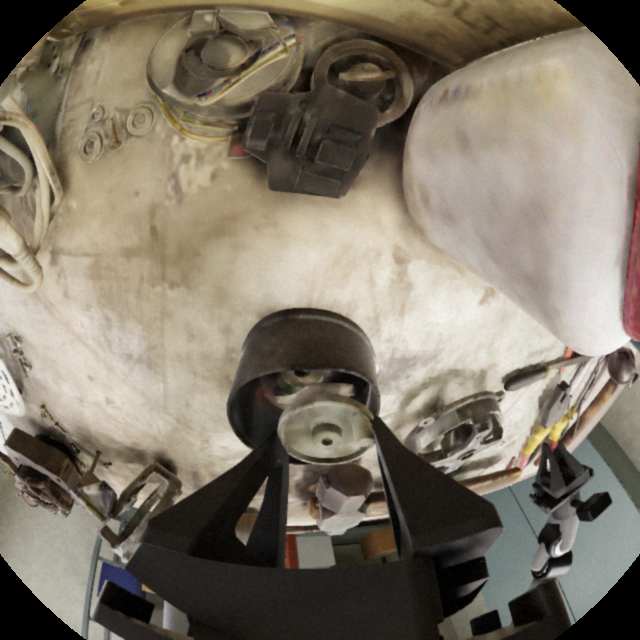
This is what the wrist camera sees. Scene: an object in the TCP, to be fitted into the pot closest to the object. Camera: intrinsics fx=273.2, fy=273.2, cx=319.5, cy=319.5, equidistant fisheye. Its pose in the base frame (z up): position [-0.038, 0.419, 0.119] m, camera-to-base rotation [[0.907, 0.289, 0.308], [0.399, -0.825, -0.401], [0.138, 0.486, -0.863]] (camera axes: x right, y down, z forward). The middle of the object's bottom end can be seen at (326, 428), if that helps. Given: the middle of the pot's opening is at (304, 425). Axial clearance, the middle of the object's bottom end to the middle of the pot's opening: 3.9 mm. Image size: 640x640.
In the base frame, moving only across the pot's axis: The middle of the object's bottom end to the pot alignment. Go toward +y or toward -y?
-y
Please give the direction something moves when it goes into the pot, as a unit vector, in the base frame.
[0.00, 0.00, -1.00]
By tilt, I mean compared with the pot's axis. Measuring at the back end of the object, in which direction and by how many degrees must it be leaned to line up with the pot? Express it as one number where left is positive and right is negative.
-10°
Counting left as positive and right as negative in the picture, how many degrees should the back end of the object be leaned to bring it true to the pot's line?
-10°
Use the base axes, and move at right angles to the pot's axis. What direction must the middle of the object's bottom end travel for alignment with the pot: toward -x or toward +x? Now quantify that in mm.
-x, 8.8 mm
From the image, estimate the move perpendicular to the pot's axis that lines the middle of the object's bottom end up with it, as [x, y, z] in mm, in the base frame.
[-8.8, -4.5, 0.0]
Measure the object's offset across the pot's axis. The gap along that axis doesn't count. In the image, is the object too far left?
No
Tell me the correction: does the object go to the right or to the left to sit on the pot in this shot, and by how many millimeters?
To the left, 9.9 millimeters
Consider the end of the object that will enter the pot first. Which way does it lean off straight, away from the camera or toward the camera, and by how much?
Away from the camera, 5°
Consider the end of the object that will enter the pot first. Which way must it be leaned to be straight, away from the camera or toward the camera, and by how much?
Toward the camera, 5°
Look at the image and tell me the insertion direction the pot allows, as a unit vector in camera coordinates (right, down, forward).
[-0.14, -0.49, 0.86]
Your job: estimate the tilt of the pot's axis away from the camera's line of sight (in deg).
51°
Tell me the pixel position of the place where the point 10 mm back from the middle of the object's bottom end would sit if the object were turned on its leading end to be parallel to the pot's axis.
(330, 446)
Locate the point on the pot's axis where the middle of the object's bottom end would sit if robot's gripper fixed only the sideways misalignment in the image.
(305, 431)
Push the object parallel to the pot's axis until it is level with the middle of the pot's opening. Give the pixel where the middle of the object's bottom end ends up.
(325, 422)
